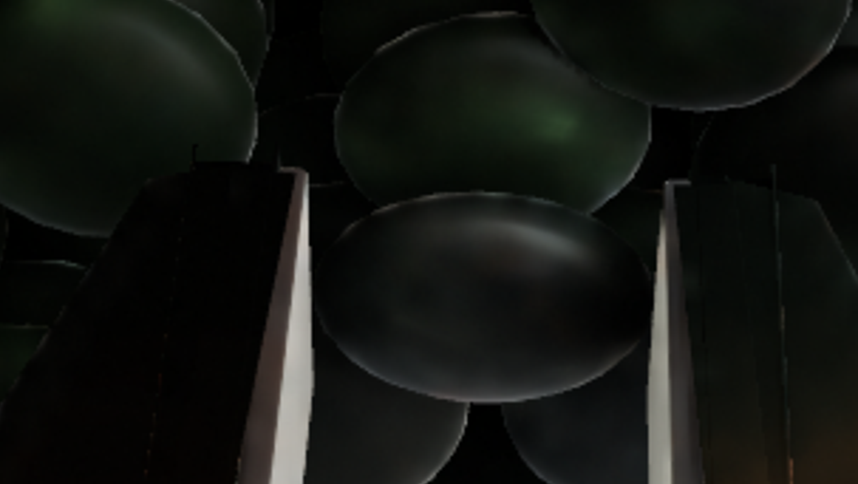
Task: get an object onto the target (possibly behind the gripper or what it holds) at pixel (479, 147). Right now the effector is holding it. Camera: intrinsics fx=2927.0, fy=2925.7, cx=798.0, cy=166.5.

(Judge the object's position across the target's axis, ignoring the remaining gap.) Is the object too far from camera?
Yes
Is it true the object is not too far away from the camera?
No
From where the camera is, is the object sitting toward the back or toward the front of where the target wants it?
back
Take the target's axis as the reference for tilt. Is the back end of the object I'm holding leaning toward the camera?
No.
